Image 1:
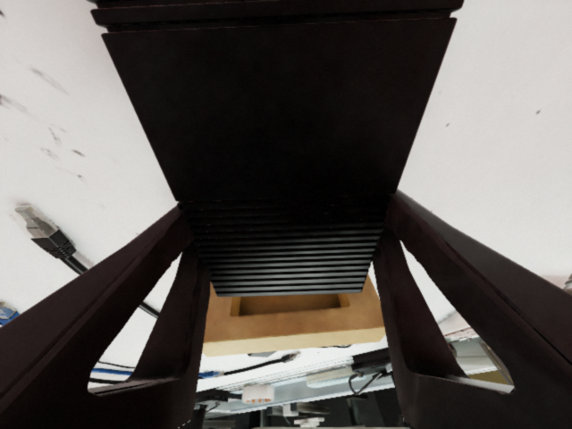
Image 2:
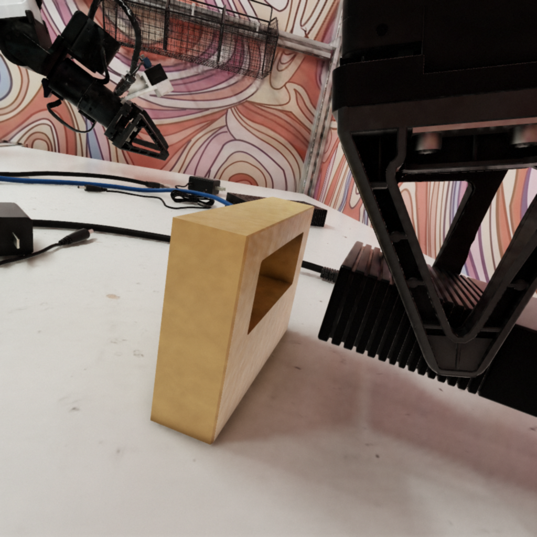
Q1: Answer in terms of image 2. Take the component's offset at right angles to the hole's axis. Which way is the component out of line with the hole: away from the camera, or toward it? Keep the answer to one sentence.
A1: It is out of line toward the camera.
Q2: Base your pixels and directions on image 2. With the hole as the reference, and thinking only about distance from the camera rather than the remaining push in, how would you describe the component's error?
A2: Closer to the camera than the target
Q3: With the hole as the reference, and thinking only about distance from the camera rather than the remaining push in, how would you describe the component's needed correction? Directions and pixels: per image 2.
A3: Further from the camera
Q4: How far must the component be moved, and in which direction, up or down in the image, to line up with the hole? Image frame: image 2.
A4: 4.2 mm down
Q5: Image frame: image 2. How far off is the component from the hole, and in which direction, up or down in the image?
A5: 4.2 mm up
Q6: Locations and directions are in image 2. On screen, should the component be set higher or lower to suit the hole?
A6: lower
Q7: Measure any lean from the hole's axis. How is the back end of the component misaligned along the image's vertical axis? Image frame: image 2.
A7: Tilted down
